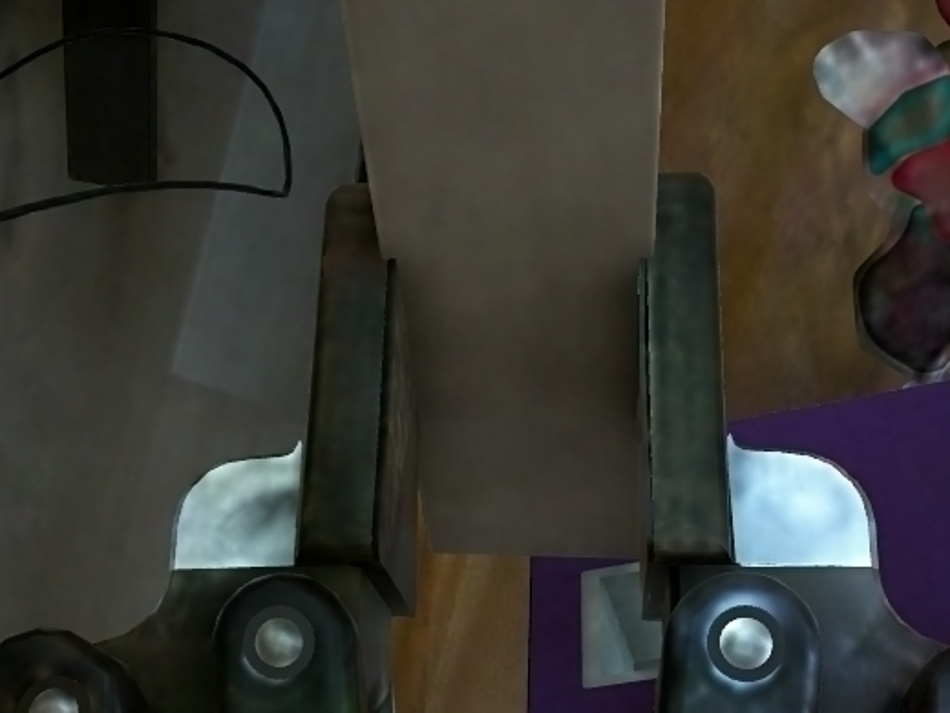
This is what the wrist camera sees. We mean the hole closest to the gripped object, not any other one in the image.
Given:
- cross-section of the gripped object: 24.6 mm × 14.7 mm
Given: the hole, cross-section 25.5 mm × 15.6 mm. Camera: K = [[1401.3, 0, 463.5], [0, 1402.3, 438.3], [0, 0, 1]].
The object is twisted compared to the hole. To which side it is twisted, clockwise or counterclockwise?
Clockwise
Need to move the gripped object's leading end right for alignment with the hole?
yes
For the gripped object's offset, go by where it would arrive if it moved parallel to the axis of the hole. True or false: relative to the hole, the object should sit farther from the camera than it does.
False
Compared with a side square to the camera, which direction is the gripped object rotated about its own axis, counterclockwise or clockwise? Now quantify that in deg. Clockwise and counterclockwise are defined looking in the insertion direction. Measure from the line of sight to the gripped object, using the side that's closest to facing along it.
clockwise, 5°
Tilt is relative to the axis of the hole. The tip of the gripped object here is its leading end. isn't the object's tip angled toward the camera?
no
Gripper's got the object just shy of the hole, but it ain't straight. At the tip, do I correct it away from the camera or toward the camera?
Toward
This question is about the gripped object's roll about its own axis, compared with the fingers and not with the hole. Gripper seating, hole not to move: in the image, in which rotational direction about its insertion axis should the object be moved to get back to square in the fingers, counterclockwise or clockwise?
Counterclockwise
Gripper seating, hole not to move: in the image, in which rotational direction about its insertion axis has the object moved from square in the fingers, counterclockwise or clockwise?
Clockwise
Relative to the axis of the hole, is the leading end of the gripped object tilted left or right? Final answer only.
left
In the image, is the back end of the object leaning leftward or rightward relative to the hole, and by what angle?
Rightward, 12°
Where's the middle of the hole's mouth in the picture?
(699, 609)
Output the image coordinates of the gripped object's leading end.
(537, 505)
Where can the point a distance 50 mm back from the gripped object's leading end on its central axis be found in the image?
(519, 181)
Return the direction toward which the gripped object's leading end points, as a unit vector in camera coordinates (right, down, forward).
[0.07, 0.63, 0.77]
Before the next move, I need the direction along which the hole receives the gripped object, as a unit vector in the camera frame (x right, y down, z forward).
[0.31, 0.68, 0.66]
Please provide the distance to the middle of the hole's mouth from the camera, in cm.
17.9 cm
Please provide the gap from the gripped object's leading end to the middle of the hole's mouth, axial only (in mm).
21.4 mm
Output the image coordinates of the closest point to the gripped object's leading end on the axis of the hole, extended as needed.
(661, 497)
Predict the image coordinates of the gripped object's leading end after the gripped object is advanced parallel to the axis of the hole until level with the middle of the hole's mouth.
(583, 614)
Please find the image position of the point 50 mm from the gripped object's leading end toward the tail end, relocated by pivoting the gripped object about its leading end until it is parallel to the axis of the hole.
(390, 164)
